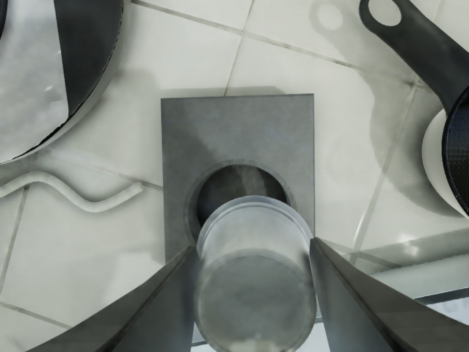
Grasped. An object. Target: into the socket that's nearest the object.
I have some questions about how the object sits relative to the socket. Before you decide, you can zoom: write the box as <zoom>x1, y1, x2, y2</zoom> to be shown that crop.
<zoom>160, 80, 400, 320</zoom>
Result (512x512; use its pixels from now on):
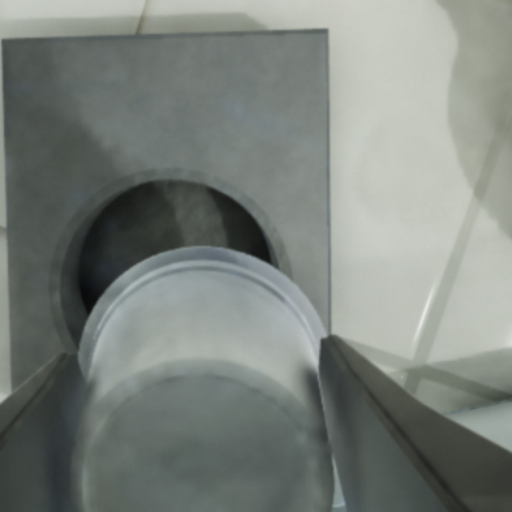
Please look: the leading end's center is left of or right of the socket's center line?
Right
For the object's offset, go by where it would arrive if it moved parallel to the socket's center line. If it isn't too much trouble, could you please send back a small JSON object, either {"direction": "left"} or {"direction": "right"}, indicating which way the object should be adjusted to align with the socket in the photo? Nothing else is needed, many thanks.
{"direction": "left"}
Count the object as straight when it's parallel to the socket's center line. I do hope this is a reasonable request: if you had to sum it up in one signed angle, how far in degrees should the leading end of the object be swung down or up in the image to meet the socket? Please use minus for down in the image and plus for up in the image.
-6°
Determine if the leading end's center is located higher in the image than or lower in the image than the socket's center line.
Lower
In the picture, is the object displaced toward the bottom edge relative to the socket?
Yes
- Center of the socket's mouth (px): (169, 290)
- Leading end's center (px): (203, 370)
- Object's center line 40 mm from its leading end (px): (200, 467)
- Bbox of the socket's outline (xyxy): [60, 179, 281, 400]
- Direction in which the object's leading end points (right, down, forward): [0.07, -0.14, 0.99]
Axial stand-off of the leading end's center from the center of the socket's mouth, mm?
Can't tell exactly from nearly end-on: about 22 to 42 mm. A look from the side would settle it.
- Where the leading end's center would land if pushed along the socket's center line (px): (204, 331)
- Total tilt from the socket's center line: 6°
